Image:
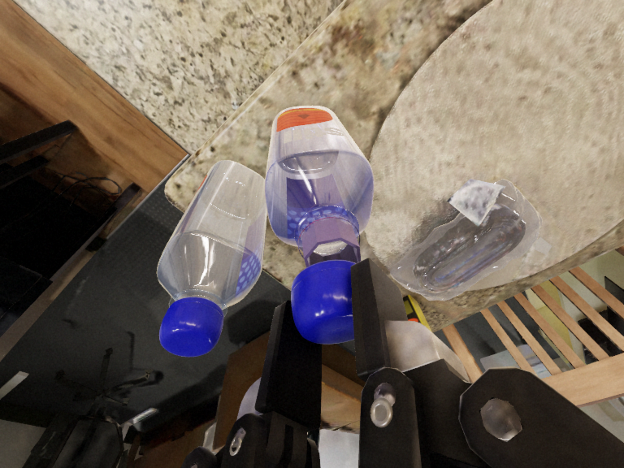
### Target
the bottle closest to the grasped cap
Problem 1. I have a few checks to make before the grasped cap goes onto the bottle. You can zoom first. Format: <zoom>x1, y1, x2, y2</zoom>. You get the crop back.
<zoom>260, 180, 410, 330</zoom>
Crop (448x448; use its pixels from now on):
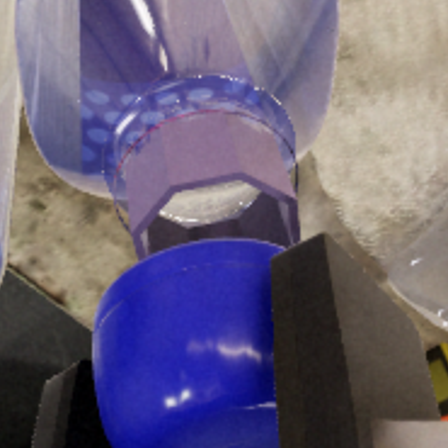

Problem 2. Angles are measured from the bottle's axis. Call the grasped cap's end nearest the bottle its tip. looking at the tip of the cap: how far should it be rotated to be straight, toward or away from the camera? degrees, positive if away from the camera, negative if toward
+11°

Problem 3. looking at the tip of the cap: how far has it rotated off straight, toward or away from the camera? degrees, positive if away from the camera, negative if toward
-11°

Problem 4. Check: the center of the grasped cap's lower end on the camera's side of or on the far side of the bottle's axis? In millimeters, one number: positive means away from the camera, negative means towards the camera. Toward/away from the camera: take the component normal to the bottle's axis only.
-1.0

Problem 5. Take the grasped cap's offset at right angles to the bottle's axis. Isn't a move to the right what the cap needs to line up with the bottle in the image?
Yes

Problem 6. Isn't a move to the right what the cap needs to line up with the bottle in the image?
Yes

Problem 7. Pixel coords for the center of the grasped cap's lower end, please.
[207, 303]

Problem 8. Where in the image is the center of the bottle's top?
[218, 242]

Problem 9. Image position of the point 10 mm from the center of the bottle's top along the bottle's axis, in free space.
[229, 291]

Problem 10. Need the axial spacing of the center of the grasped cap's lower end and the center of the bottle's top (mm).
12.4 mm

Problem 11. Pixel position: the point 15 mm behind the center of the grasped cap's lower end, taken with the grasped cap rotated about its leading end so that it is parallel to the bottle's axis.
[224, 395]

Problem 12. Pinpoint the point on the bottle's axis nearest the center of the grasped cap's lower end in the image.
[232, 303]

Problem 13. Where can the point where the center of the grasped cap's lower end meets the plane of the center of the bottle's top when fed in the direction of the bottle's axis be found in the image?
[195, 242]
